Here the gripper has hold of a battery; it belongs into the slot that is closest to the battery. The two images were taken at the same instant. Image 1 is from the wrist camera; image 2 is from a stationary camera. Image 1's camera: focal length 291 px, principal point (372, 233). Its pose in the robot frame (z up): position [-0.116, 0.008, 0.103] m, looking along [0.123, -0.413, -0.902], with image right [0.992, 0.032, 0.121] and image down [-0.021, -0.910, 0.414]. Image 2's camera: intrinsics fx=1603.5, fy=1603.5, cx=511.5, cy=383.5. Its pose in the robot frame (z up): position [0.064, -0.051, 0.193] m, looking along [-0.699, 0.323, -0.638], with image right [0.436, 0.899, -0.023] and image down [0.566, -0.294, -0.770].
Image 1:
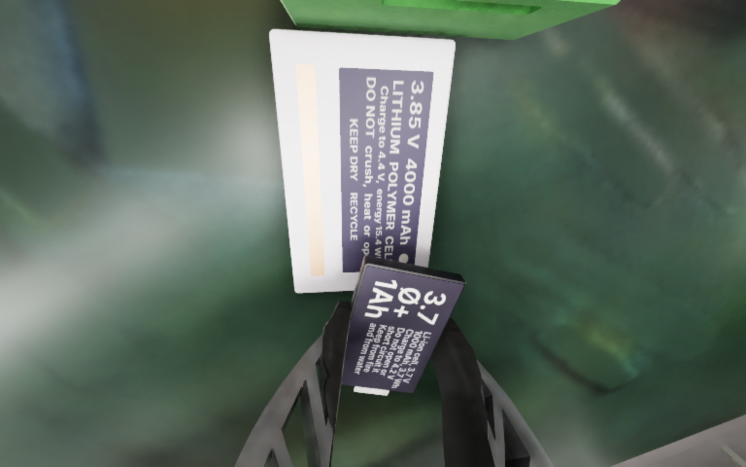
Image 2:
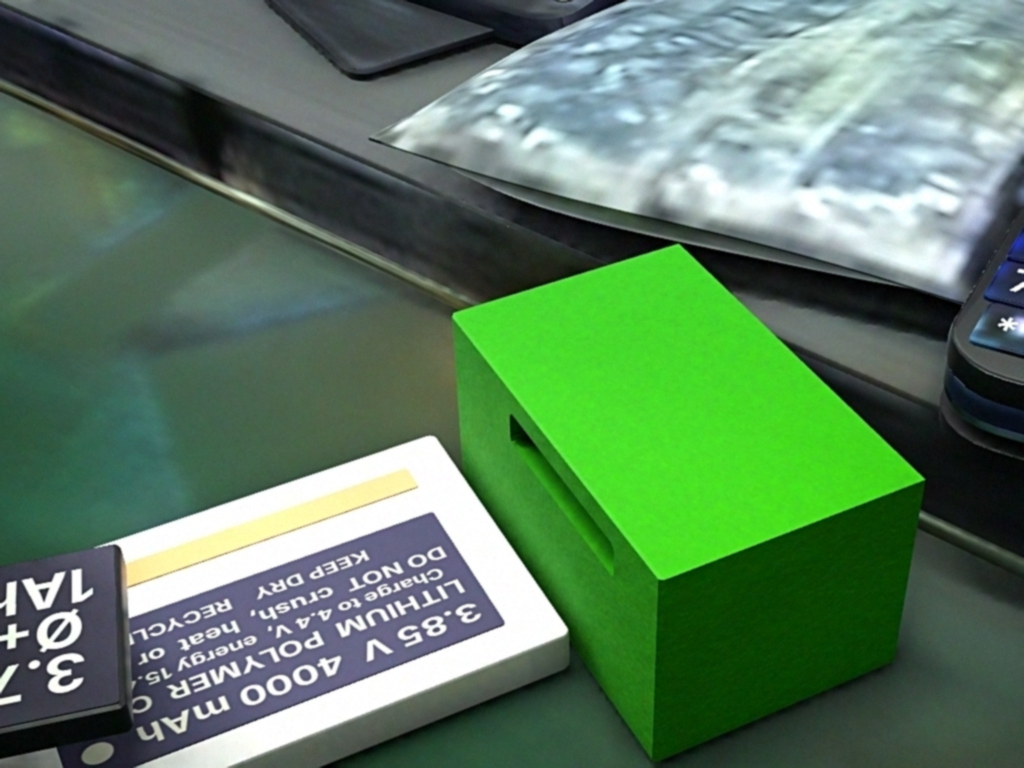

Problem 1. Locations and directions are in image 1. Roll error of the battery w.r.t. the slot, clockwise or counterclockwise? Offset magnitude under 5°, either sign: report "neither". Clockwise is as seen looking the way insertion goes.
neither
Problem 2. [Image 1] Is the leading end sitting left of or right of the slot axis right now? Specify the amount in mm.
Left, 3.3 mm
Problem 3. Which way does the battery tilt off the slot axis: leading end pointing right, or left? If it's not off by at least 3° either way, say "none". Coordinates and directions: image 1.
Right
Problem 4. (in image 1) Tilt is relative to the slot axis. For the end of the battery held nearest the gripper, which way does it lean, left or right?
left
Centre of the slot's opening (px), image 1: (460, 5)
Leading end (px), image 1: (416, 268)
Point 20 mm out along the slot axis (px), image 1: (447, 109)
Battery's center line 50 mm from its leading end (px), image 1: (373, 380)
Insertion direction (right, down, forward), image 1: [0.03, -0.91, -0.41]
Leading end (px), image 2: (127, 631)
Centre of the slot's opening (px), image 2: (559, 491)
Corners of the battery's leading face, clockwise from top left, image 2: (119, 539), (127, 565), (135, 733), (126, 706)
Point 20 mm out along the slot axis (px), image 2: (434, 535)
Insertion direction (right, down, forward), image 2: [0.90, -0.29, 0.32]
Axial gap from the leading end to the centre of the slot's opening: 64.4 mm
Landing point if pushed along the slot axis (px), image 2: (549, 482)
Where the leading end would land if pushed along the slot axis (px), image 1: (445, 5)
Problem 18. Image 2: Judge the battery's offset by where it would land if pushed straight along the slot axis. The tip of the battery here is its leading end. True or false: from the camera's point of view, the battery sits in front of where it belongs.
False
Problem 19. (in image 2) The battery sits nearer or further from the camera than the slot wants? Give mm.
Further, 2.8 mm.
